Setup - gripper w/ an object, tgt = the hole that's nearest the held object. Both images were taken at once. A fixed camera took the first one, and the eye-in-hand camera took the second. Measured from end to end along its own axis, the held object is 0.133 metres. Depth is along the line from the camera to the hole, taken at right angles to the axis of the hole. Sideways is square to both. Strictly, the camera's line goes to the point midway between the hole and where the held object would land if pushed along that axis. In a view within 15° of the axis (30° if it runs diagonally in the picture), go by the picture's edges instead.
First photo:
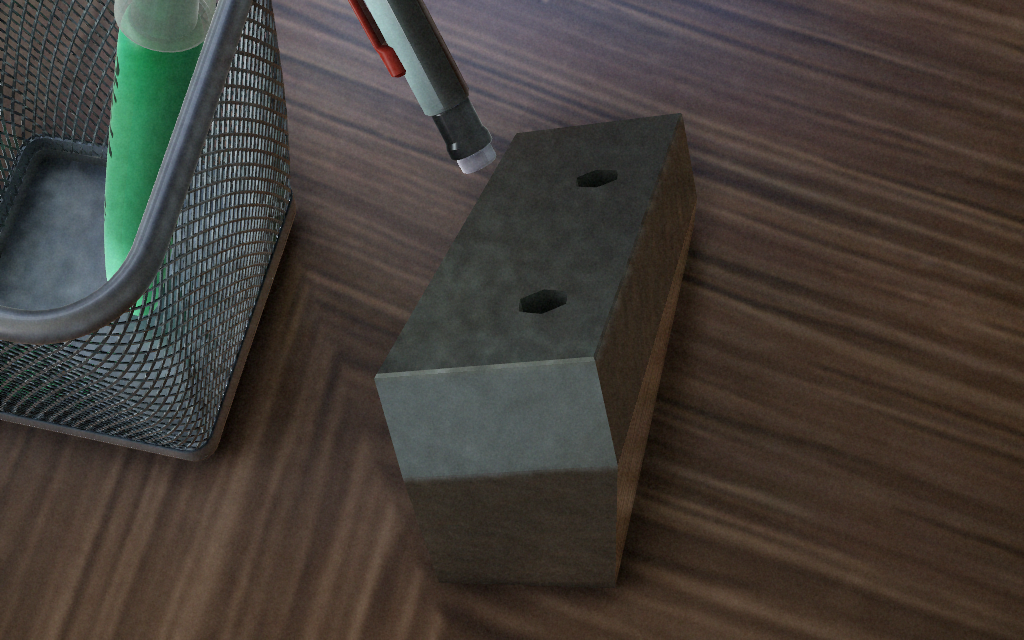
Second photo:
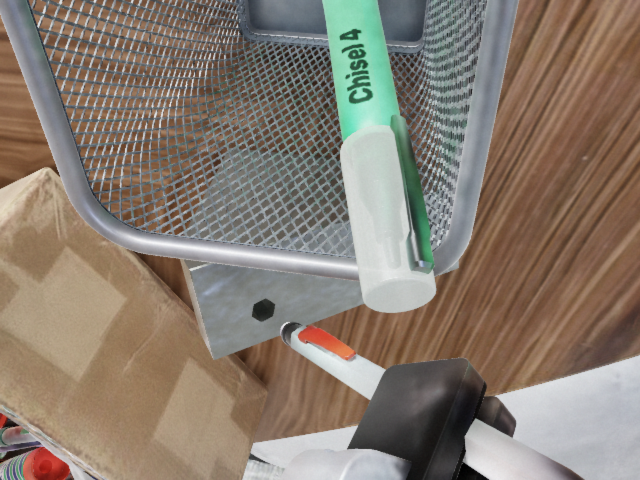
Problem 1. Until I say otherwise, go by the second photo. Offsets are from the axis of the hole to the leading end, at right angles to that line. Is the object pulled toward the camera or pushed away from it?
pulled
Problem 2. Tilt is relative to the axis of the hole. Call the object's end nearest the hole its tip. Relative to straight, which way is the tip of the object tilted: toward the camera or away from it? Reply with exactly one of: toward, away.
away
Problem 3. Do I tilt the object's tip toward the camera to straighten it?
Yes.
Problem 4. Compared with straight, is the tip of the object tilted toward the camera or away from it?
The tip is tilted 14.0° away from the camera.
